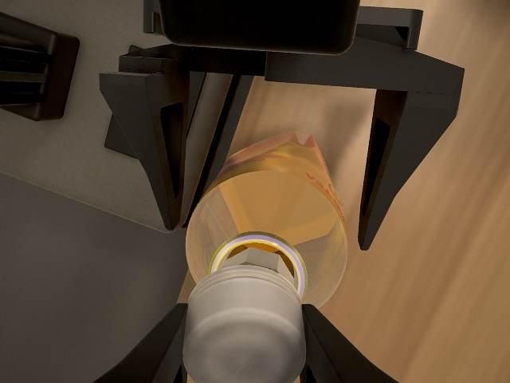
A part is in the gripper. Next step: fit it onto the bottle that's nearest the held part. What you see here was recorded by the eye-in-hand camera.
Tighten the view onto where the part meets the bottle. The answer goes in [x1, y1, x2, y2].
[170, 163, 390, 383]
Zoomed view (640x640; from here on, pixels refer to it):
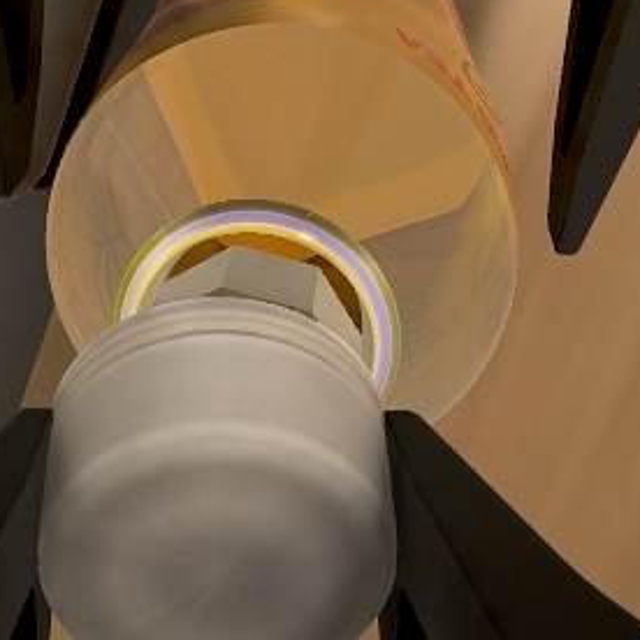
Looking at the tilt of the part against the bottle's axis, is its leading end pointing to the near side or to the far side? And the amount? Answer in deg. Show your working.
Leading end at [217, 434]
10 mm back along its center line: [218, 518]
If it were straight, that would be at [201, 493]
The difference has a component of 22.4 px to the far side
At about 10.95 px/mm, that's 22.4 / 10.95 = 2.0 mm
Its rear end leans asin(2.0 / 10) = 12° that way, so its leading end points to the near side
Final answer: 12° to the near side
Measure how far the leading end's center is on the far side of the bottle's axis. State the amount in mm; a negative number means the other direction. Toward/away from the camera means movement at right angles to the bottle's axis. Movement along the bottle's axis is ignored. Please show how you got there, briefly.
Leading end at [217, 434], bottle at [238, 400]
Gap along the axis ≈ 13.1 mm
Pushed straight on, it lands at [235, 370]
Its miss has a component of 27.6 px to the near side
Scale that way ≈ 9.26 px/mm
Offset = 27.6 / 9.26 = 3.0 mm
Final answer: -3.0
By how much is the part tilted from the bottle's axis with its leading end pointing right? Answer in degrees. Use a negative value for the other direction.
-11
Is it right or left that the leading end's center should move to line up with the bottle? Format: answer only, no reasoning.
right
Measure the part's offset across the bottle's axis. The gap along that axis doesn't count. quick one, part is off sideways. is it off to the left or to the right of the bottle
to the left
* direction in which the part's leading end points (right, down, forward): [-0.02, -0.45, 0.89]
